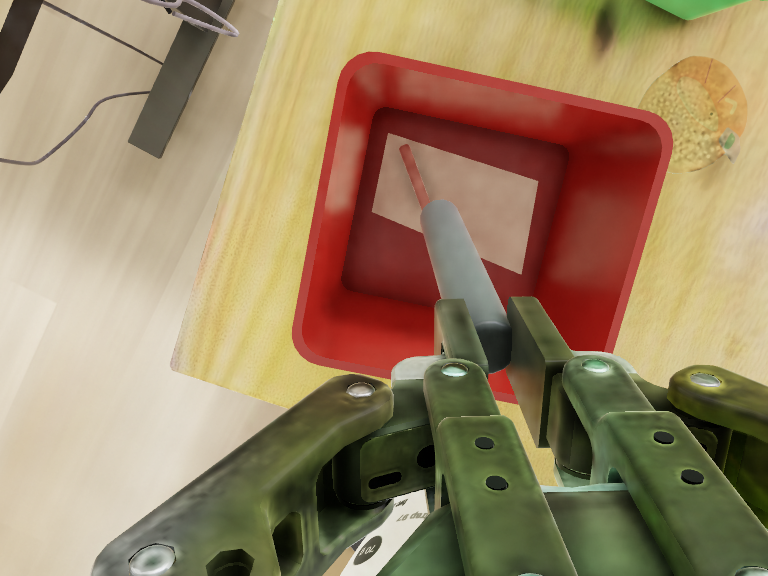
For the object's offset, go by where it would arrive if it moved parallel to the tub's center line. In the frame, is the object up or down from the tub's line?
It's up from the line in the frame.
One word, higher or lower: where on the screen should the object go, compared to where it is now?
lower
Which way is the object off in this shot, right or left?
It's off to the left.
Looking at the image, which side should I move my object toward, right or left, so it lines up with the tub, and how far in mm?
Right, 15.9 mm
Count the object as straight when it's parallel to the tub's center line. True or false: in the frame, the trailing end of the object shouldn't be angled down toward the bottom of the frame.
True
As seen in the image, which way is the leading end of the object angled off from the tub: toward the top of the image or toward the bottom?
top
